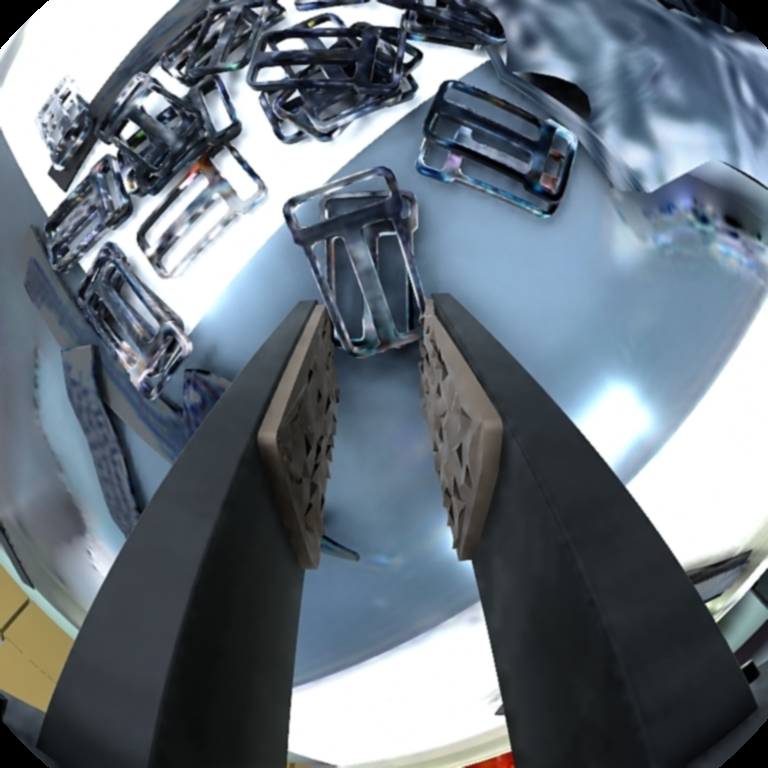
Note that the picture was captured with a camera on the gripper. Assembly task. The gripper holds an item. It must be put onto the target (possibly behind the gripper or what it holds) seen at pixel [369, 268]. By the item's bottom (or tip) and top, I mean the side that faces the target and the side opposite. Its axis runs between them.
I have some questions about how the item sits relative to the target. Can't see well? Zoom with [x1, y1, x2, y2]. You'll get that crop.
[210, 110, 510, 410]
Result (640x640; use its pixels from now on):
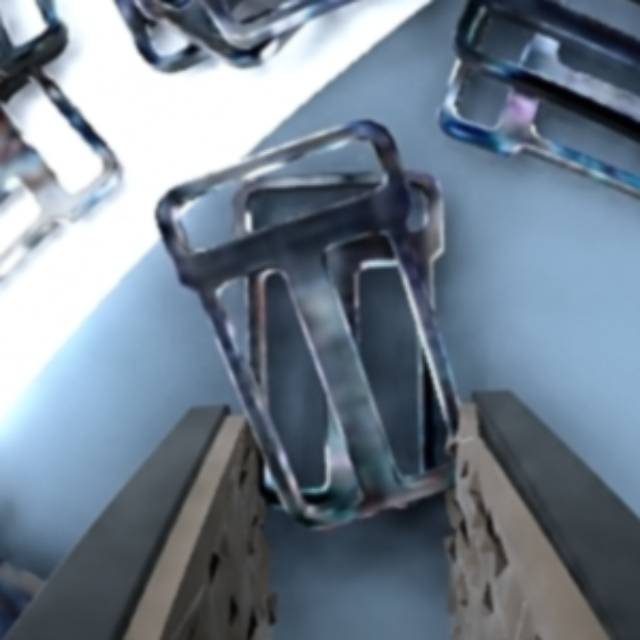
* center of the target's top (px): (340, 337)
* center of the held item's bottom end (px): (329, 333)
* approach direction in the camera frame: [0.00, -0.25, 0.97]
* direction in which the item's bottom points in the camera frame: [-0.04, -0.49, 0.87]
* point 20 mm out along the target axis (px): (330, 318)
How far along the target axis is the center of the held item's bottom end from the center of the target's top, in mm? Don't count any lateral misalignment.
Unclear when looking along the axis: probably 0 to 9 mm. A look from the side would settle it.
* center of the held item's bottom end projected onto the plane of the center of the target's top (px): (333, 339)
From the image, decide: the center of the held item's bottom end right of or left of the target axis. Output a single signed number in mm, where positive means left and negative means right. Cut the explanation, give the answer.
0.7
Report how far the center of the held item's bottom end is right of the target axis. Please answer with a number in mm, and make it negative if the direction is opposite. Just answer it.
-0.7
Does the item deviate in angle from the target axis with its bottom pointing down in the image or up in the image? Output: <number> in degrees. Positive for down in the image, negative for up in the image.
-15
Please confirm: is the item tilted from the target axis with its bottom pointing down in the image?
no
